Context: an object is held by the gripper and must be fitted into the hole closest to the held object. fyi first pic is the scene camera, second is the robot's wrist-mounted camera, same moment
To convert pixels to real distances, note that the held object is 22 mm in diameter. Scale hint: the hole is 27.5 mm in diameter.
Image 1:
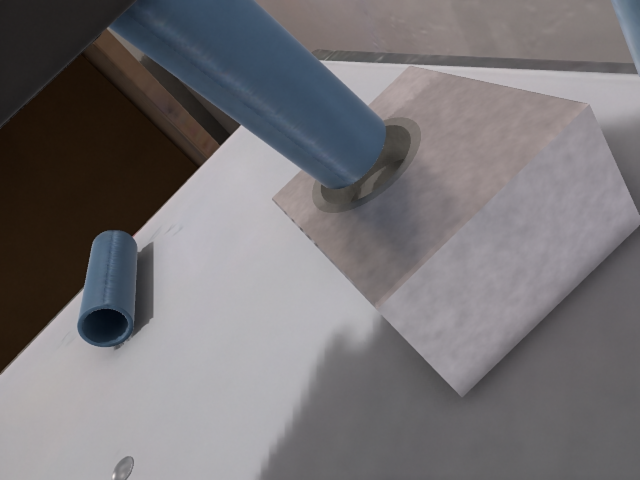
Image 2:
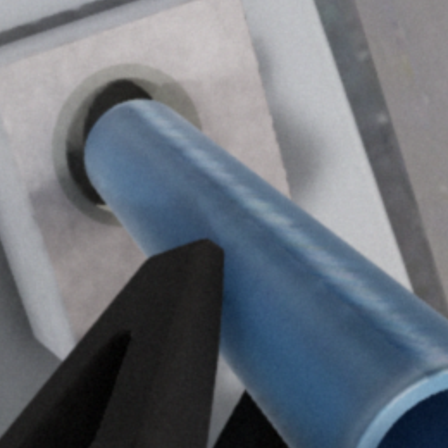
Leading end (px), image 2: (138, 153)
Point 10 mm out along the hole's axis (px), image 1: (341, 135)
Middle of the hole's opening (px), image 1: (363, 163)
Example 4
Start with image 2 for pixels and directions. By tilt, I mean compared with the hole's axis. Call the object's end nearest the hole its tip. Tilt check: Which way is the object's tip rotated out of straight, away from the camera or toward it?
The tip is rotated 5.9° away from the camera.
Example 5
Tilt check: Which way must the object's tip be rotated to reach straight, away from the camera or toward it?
The tip must be rotated 5.9° toward the camera.
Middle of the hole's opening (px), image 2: (129, 146)
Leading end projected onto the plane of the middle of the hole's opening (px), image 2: (127, 151)
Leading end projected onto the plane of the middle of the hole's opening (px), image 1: (363, 166)
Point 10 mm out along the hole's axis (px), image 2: (150, 151)
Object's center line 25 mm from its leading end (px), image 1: (280, 93)
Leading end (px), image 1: (351, 151)
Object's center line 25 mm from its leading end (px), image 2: (175, 190)
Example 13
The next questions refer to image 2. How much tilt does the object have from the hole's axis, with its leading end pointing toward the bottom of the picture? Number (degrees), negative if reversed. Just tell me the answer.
-11.0
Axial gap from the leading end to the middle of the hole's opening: 5 mm
